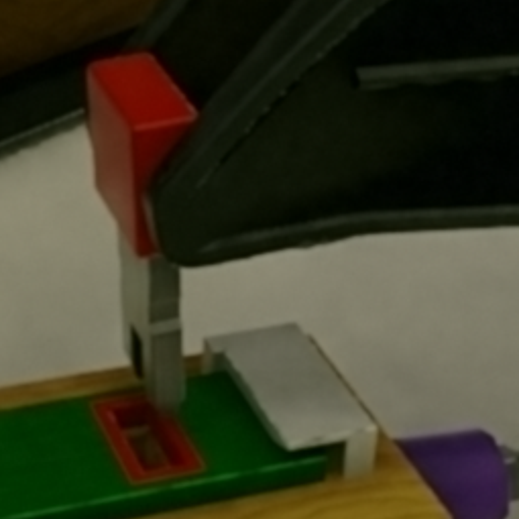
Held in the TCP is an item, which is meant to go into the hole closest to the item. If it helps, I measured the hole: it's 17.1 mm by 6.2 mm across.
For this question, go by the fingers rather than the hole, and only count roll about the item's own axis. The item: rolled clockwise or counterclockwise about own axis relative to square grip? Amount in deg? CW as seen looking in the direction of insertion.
1.4 degrees clockwise
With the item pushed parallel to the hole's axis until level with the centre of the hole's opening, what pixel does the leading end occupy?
[153, 425]
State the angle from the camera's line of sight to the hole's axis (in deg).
54.6
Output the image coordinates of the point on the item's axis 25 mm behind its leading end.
[148, 256]
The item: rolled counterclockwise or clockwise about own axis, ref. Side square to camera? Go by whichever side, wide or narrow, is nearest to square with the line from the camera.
counterclockwise
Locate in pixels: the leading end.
[154, 393]
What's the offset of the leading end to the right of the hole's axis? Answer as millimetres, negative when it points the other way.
1.2
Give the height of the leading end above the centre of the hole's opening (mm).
6.1
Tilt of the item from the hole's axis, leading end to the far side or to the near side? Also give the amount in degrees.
2.3 degrees to the far side
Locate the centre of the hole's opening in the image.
[146, 435]
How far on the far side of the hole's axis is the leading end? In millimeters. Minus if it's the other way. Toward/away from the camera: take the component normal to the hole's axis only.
2.7
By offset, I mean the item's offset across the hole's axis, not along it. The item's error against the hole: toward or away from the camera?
Away
